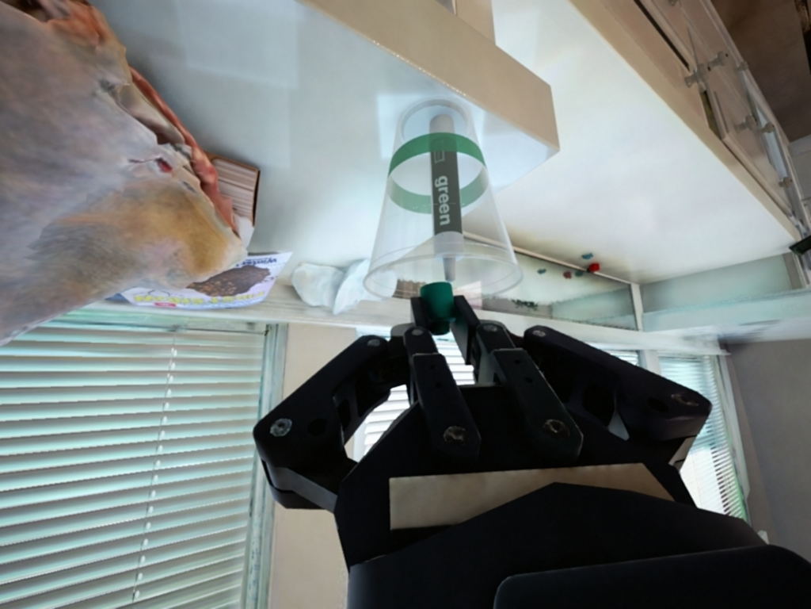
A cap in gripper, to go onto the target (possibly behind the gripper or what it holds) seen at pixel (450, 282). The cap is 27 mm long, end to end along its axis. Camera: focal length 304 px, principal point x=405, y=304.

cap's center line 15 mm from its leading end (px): x=438, y=312
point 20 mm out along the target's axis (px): x=452, y=316
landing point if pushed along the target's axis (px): x=435, y=281
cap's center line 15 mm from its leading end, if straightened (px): x=436, y=312
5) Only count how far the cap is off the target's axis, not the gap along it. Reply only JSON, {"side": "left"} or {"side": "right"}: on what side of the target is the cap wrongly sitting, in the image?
{"side": "left"}
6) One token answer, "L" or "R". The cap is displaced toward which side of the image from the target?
L
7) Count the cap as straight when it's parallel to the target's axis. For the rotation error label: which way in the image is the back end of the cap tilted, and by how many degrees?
Right, 3°
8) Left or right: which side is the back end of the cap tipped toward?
Right
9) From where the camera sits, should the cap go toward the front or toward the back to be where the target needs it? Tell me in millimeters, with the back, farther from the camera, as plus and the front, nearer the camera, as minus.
+3.3 mm
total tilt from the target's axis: 5°
